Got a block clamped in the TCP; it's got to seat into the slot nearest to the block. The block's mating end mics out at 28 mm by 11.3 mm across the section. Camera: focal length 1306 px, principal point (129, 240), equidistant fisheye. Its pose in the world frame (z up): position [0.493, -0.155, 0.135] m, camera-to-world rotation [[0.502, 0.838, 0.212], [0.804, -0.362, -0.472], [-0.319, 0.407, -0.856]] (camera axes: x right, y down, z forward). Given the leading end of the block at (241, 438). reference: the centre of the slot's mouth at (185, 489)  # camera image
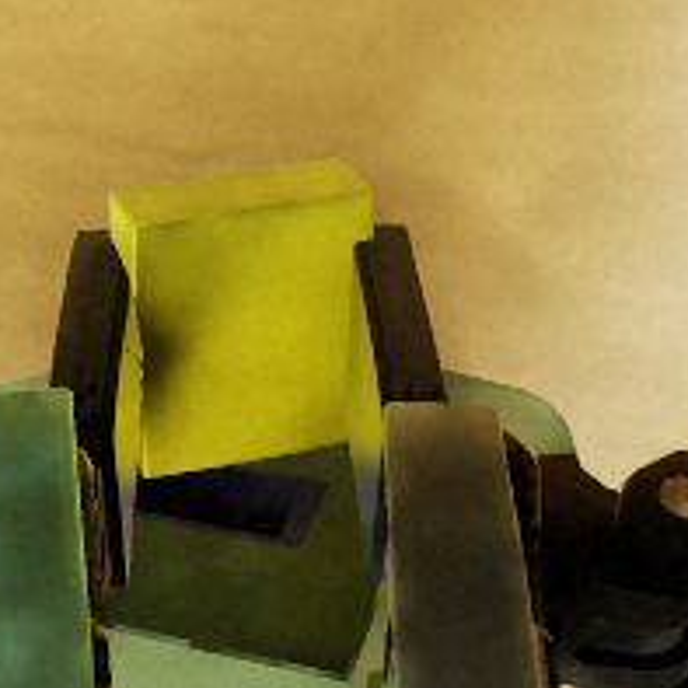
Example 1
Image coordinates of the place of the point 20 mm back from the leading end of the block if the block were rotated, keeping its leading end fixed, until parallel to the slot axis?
(243, 293)
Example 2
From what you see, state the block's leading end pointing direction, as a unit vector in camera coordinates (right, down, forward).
[0.04, 0.92, 0.40]
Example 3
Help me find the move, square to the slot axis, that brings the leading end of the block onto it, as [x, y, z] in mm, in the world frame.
[-4.4, -7.7, -5.1]
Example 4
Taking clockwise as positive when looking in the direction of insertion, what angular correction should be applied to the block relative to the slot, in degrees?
36°
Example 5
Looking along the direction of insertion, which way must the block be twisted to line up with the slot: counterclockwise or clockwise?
clockwise
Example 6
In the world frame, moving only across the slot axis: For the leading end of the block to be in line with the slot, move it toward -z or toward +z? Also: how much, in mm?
5.1 mm -z
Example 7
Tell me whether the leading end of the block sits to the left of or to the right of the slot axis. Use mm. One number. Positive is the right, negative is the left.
7.2
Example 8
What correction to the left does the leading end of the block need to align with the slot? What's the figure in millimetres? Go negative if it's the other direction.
7.2
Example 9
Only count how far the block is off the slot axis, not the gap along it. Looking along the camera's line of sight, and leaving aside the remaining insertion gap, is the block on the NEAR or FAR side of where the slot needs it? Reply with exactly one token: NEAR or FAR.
NEAR
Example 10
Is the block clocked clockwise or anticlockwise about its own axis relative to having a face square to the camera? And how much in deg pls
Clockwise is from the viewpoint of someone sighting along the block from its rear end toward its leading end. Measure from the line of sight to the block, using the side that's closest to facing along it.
18° anticlockwise
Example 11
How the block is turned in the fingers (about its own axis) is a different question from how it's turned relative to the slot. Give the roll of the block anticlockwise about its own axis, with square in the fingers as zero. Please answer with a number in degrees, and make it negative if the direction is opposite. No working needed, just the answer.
17
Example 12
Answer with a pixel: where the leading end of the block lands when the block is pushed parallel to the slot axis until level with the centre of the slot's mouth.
(240, 522)
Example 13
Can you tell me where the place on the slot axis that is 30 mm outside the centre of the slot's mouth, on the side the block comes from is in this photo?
(182, 287)
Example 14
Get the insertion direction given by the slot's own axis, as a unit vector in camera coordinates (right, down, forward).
[0.03, 0.91, 0.42]
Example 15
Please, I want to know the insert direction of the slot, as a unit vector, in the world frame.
[0.87, -0.50, 0.00]
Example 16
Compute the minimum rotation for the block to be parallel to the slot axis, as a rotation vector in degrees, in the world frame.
[1, 1, -1]
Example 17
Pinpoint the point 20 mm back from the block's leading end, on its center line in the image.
(241, 291)
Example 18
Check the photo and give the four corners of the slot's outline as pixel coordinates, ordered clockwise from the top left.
(102, 445), (304, 483), (278, 538), (65, 494)
